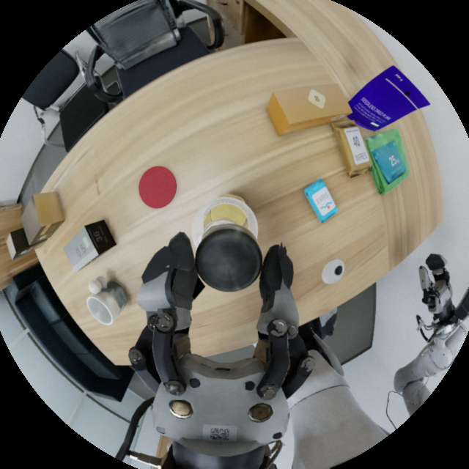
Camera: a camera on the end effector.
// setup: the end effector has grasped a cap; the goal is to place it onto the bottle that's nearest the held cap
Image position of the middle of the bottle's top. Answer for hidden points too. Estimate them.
(222, 246)

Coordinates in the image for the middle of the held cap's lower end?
(229, 253)

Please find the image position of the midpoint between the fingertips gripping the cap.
(231, 244)

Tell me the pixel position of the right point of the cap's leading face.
(259, 256)

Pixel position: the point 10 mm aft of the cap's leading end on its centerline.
(229, 258)

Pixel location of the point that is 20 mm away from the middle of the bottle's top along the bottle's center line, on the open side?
(220, 255)

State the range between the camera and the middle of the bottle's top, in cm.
13.7 cm

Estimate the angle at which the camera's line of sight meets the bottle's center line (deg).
19

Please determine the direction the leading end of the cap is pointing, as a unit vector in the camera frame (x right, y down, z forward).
[0.01, -0.26, 0.97]

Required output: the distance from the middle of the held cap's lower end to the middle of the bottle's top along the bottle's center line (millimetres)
18.3

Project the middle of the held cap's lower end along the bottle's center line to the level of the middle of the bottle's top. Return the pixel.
(230, 244)

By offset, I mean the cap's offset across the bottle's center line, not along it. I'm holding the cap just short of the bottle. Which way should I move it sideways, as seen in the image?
Left.

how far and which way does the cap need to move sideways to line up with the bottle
5.8 mm left

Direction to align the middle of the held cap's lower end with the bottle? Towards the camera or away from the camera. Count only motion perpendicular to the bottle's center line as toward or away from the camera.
away

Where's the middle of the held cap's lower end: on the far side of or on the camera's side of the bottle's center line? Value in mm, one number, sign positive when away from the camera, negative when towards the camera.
-1.9

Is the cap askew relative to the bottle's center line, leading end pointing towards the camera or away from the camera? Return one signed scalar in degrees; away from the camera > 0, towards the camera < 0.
-1
